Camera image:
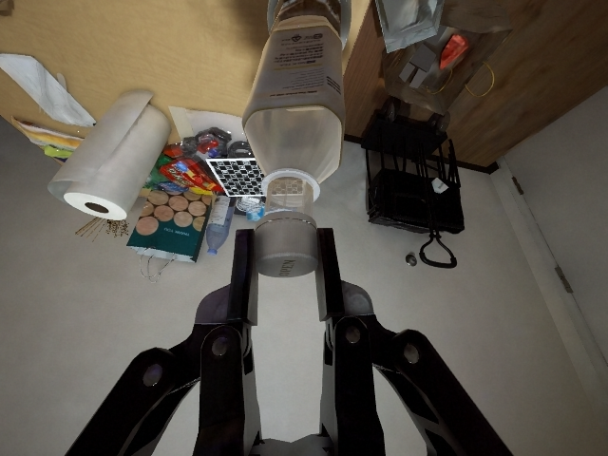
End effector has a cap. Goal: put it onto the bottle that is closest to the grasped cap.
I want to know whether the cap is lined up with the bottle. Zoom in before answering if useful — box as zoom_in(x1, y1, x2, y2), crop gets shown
zoom_in(230, 190, 330, 290)
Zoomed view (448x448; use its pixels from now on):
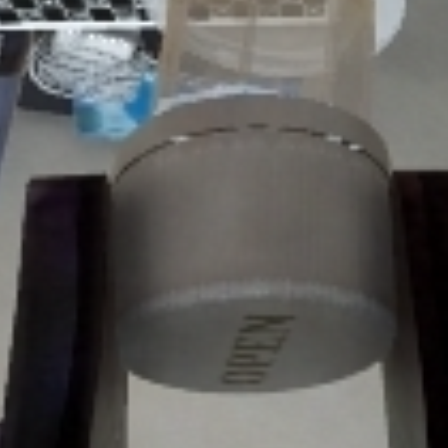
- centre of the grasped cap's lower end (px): (252, 173)
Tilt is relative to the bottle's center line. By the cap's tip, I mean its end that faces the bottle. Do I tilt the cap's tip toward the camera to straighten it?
Yes.
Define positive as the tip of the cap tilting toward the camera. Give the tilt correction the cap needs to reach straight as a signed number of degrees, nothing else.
5.2
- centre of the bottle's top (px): (256, 143)
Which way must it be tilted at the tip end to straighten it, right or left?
right
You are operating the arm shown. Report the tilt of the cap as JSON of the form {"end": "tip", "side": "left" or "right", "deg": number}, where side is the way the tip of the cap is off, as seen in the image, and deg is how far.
{"end": "tip", "side": "left", "deg": 6.5}
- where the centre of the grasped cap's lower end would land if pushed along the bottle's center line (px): (256, 144)
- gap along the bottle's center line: 3.7 mm
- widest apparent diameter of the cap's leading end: 277 px
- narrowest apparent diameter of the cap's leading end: 141 px
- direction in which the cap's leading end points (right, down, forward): [-0.06, -0.86, 0.51]
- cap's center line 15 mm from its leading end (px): (254, 296)
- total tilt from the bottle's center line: 8.3 degrees
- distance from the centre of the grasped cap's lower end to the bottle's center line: 0.3 mm
